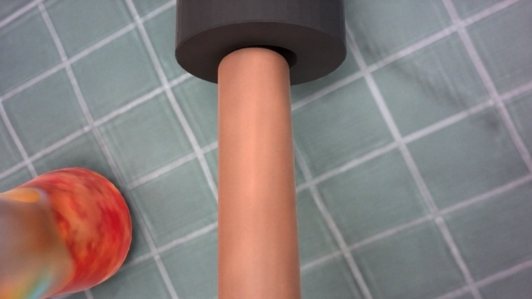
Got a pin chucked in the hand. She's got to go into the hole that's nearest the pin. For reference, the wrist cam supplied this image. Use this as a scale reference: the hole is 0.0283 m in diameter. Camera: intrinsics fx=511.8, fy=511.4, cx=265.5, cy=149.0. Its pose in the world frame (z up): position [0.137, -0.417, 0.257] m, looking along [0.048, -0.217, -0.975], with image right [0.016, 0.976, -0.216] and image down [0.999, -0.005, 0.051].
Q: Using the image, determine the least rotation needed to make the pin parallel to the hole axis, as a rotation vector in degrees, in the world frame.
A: [0, 8, -3]
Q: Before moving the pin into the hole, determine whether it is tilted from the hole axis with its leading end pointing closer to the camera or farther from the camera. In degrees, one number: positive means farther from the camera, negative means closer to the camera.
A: +9
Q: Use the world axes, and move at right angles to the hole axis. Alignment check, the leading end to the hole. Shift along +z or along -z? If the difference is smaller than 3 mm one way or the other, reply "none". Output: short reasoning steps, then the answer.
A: Move right ≈ 2.9 mm, along [0.00, 0.97, -0.23]
Move farther from the camera ≈ 4.5 mm, along [0.27, -0.22, -0.94]
z: 2.9 × -0.23 + 4.5 × -0.94 = -4.9 mm
=> -z
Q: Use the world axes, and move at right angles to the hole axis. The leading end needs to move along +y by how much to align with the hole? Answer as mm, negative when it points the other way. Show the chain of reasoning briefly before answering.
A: Move right ≈ 2.9 mm, along [0.00, 0.97, -0.23]
Move farther from the camera ≈ 4.5 mm, along [0.27, -0.22, -0.94]
y: 2.9 × 0.97 + 4.5 × -0.22 = 1.8 mm
=> +1.8
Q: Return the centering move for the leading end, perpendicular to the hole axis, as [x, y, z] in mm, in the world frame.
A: [1.2, 1.8, -4.8]
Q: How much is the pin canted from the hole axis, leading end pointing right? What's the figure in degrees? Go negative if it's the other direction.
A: -1
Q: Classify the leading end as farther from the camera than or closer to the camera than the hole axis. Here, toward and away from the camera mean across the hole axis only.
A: closer
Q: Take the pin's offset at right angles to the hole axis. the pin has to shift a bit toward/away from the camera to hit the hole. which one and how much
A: away, 4.5 mm
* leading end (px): [253, 62]
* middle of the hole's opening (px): [261, 60]
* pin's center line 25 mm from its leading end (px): [255, 123]
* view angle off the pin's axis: 59 degrees
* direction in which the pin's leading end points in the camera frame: [-0.03, -0.93, 0.36]
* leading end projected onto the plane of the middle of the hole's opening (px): [253, 55]
